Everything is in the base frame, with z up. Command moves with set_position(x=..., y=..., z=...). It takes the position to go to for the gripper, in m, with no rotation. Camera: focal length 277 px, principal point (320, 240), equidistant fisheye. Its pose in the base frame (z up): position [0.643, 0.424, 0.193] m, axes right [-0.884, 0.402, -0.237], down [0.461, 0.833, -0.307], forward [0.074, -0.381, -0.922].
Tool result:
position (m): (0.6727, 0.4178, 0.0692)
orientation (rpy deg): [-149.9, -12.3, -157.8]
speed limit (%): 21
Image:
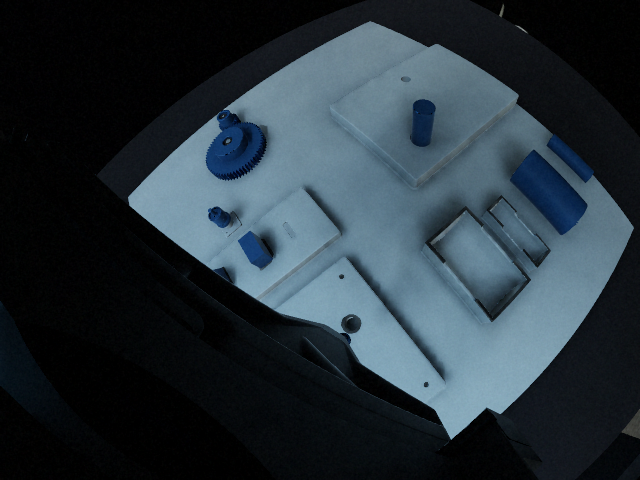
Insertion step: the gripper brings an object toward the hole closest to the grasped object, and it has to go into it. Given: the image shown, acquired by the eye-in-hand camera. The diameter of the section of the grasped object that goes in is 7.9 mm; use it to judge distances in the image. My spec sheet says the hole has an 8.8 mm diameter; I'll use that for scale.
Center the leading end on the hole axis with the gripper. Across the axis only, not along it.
set_position(x=0.6694, y=0.4094, z=0.0692)
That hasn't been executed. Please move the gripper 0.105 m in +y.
set_position(x=0.6727, y=0.5228, z=0.0692)
